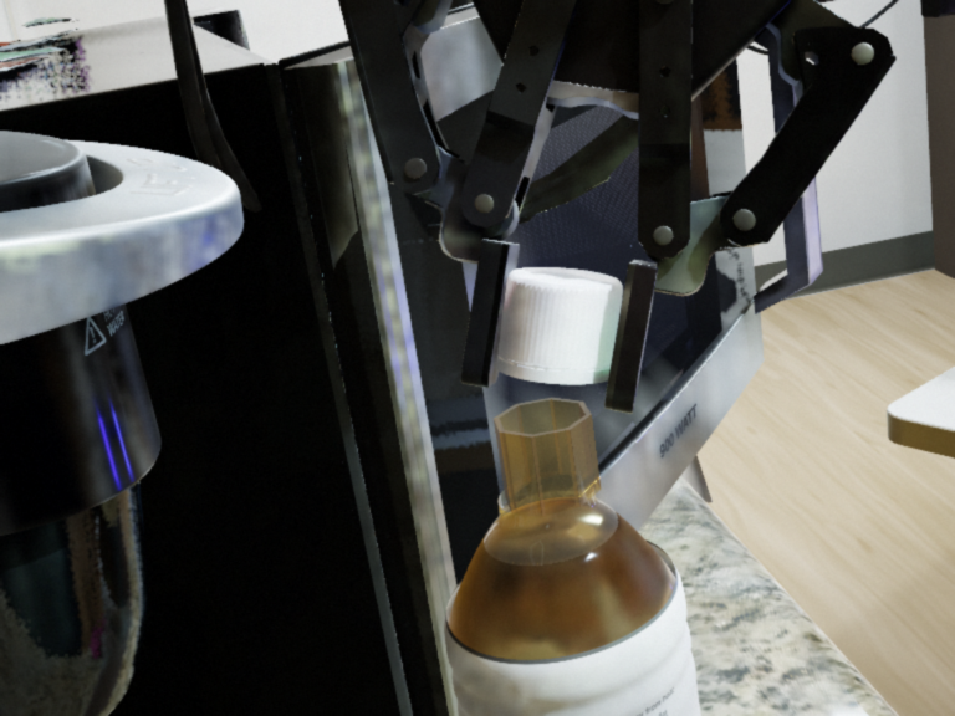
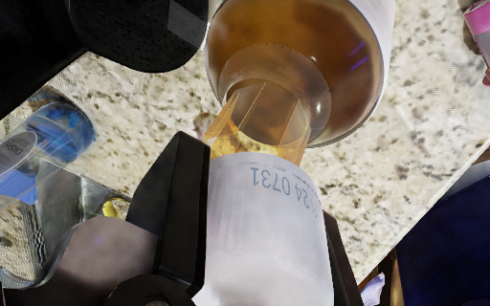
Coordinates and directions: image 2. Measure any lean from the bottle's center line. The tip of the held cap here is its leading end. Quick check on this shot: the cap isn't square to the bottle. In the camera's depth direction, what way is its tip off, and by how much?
Away from the camera, 5°

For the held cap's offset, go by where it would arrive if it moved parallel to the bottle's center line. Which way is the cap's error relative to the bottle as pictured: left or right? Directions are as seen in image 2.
Right

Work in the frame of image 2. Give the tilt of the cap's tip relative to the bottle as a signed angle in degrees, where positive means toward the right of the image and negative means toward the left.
-13°
